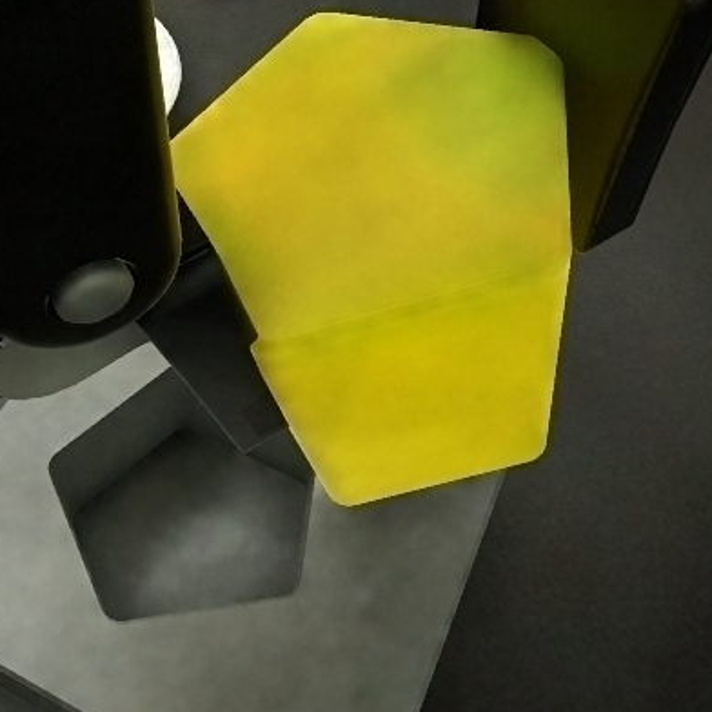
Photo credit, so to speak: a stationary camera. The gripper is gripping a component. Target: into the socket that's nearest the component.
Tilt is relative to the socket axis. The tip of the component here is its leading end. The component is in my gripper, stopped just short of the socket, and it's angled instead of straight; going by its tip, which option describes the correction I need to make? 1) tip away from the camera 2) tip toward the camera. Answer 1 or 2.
2
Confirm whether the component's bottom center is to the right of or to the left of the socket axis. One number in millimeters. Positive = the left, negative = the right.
-27
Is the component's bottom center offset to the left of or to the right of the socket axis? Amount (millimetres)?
27 mm right
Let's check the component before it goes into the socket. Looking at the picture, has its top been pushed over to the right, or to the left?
Left
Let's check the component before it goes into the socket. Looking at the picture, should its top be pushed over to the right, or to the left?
Right
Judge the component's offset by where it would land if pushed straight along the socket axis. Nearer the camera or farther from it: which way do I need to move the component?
Nearer the camera.
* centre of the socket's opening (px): [191, 486]
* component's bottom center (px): [404, 363]
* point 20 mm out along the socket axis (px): [187, 427]
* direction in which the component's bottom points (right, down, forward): [0.23, 0.49, 0.84]
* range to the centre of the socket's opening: 12.4 cm
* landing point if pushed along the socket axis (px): [368, 457]
